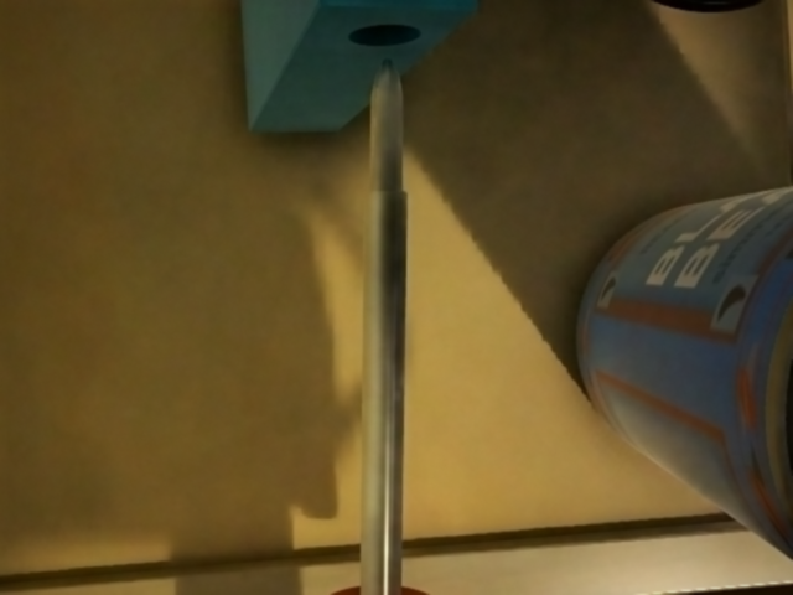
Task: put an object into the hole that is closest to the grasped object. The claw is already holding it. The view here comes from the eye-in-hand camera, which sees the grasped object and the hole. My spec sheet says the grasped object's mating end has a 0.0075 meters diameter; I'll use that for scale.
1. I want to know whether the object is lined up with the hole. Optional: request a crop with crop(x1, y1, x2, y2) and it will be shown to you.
crop(270, 0, 550, 280)
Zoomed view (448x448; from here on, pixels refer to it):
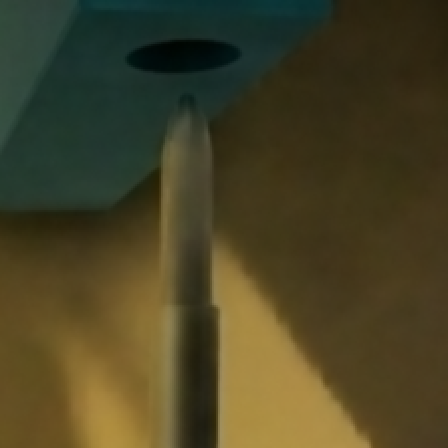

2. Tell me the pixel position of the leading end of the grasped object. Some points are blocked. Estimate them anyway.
[187, 95]

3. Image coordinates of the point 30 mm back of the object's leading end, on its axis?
[184, 381]

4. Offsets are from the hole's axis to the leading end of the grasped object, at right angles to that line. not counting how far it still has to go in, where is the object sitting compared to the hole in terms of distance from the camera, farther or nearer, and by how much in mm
farther, 4.5 mm

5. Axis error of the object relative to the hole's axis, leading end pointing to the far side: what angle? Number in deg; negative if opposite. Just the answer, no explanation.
-4

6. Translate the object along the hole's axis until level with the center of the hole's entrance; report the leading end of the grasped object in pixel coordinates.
[186, 69]

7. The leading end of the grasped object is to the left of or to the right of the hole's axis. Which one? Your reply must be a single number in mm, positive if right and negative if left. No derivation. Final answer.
0.2

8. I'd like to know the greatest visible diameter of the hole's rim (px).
116 px

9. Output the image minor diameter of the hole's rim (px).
34 px

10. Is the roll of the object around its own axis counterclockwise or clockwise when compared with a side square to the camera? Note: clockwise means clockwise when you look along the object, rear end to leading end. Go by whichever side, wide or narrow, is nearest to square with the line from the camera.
Clockwise

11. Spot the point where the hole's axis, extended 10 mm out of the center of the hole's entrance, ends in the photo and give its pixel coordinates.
[188, 156]

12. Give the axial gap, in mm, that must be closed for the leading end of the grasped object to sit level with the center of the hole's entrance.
2.7 mm

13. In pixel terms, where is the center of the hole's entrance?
[183, 57]

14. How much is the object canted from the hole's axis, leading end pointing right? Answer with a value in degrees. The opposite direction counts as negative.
4

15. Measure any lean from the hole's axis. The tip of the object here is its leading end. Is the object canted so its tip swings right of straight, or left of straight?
Right
